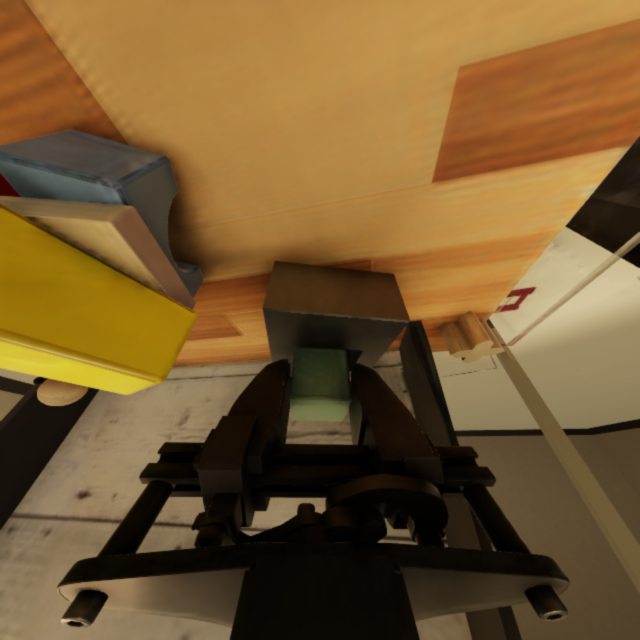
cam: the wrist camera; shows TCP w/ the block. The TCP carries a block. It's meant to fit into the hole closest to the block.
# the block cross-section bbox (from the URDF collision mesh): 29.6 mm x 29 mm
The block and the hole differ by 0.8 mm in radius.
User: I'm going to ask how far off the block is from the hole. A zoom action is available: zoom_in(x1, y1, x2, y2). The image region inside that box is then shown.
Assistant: zoom_in(240, 280, 400, 440)
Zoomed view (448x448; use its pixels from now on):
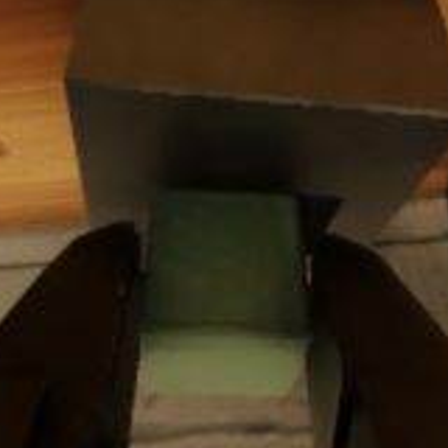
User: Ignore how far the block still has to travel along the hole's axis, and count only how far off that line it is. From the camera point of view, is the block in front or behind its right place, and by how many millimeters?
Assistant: In front, 3.4 mm
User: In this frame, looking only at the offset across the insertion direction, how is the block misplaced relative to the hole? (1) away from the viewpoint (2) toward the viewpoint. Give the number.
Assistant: 2
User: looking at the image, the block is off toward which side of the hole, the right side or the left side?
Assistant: the left side
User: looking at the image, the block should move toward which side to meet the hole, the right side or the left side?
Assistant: the right side
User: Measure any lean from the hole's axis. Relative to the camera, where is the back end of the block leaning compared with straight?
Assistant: Toward the camera
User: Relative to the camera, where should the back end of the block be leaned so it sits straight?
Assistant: Away from the camera
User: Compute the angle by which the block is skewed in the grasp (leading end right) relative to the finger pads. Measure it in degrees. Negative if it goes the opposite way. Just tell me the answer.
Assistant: 0
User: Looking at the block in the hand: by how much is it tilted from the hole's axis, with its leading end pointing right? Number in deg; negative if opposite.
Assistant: -1
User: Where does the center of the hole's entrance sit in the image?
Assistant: (258, 225)
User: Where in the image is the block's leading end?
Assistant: (221, 228)
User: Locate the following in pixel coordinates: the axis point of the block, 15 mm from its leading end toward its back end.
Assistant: (221, 291)
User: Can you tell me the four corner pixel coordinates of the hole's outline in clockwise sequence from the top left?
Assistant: (196, 187), (345, 197), (309, 256), (185, 248)
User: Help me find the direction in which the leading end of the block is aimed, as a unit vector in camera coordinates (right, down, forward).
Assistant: [0.00, -0.69, 0.72]
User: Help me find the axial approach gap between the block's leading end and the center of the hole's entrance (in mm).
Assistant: 2.2
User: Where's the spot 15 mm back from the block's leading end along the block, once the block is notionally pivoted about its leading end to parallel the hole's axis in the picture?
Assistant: (220, 296)
